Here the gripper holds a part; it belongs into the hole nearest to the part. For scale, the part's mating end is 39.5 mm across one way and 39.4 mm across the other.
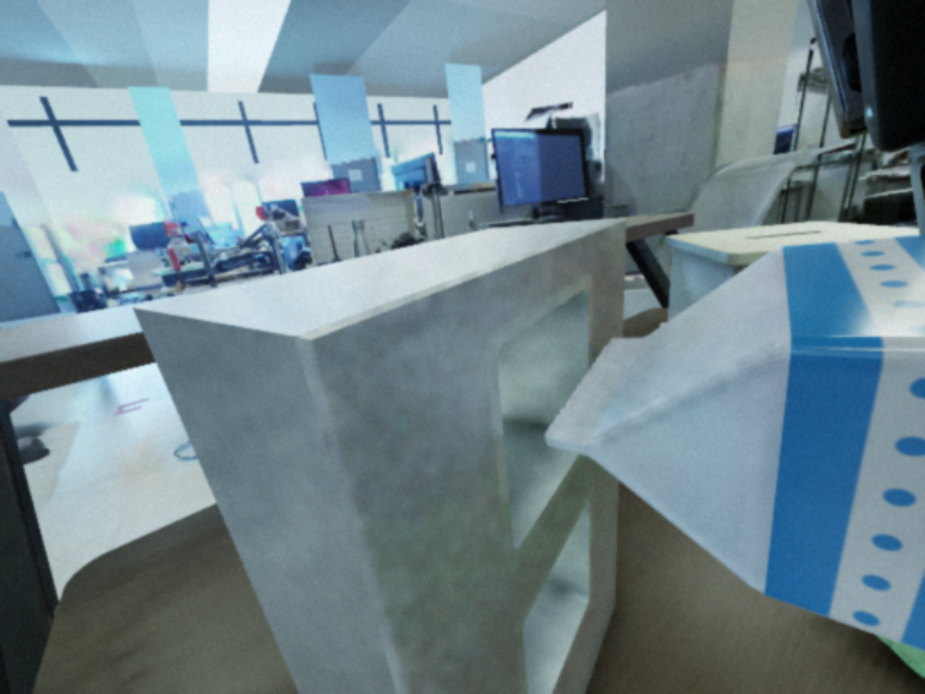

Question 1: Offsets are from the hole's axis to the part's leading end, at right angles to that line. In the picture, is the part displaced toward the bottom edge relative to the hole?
No
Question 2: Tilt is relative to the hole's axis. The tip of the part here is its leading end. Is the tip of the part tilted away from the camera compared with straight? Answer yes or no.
yes
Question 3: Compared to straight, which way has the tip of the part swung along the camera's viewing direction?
Away from the camera
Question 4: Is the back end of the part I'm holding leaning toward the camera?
Yes.
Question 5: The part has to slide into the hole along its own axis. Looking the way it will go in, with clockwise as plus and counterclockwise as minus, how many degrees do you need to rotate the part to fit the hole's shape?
+5.9°
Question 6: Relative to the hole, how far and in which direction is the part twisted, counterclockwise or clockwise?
It's twisted 5.9° counterclockwise.
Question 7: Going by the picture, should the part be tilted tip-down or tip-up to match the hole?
tip-up
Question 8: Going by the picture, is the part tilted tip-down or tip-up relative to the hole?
tip-down
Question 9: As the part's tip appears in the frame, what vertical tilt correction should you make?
Tip tilted up
